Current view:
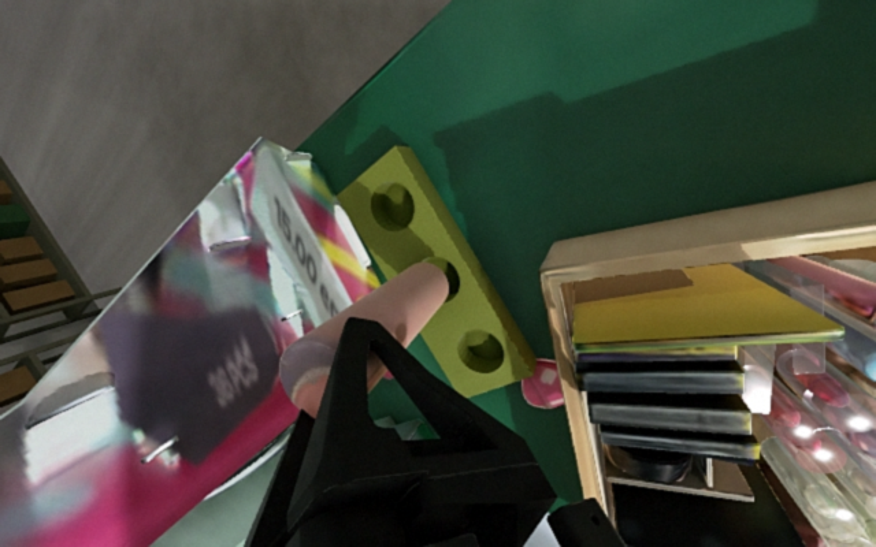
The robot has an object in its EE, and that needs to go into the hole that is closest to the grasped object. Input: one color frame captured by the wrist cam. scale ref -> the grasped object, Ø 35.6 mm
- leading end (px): (425, 285)
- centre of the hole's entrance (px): (436, 280)
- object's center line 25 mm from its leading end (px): (413, 296)
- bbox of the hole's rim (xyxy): [414, 256, 459, 303]
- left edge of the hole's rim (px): (414, 277)
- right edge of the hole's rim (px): (460, 283)
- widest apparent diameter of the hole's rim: 49 px
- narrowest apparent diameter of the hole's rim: 43 px
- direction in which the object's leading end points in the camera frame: [0.29, -0.26, 0.92]
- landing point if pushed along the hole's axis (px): (435, 278)
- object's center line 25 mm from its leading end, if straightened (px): (410, 297)
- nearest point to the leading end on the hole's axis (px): (427, 287)
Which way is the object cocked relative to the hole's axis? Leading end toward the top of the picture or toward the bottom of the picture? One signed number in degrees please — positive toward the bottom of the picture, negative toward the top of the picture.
2
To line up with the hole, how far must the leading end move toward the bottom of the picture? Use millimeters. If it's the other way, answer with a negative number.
1
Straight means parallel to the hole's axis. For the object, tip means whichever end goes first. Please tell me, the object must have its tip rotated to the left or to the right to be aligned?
To the right.
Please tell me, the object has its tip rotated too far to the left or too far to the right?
Too far to the left.
